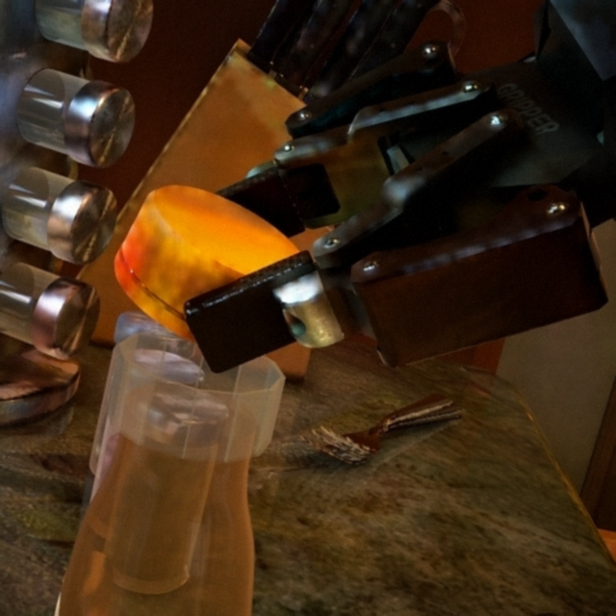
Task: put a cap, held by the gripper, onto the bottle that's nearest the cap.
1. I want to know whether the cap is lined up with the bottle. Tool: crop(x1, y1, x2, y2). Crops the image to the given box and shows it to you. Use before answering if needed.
crop(40, 180, 390, 530)
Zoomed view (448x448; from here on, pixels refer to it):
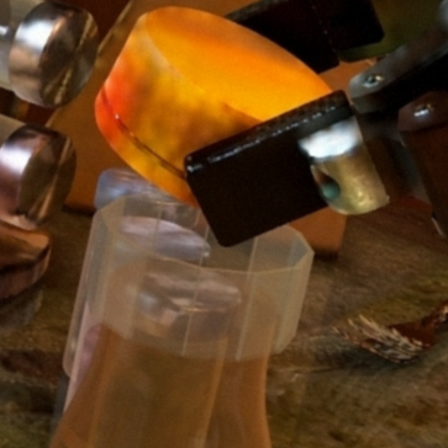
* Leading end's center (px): (199, 156)
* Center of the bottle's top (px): (207, 231)
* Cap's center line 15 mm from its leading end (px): (229, 101)
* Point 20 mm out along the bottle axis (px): (225, 146)
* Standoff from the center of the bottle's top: 13 mm
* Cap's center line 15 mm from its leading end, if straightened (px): (212, 93)
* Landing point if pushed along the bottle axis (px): (187, 211)
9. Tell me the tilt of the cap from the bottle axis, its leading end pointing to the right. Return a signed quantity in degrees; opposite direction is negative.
-15.7
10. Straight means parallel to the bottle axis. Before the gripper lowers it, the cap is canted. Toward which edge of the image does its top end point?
Right
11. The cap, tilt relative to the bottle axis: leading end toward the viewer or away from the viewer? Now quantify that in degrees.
6.4 degrees away
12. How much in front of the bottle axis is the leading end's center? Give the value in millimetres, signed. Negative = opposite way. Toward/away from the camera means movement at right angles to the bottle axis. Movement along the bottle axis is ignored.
-11
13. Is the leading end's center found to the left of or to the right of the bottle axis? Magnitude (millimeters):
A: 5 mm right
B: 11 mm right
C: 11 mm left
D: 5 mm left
D
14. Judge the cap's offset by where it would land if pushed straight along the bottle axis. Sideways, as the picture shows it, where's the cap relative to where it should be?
Too far left
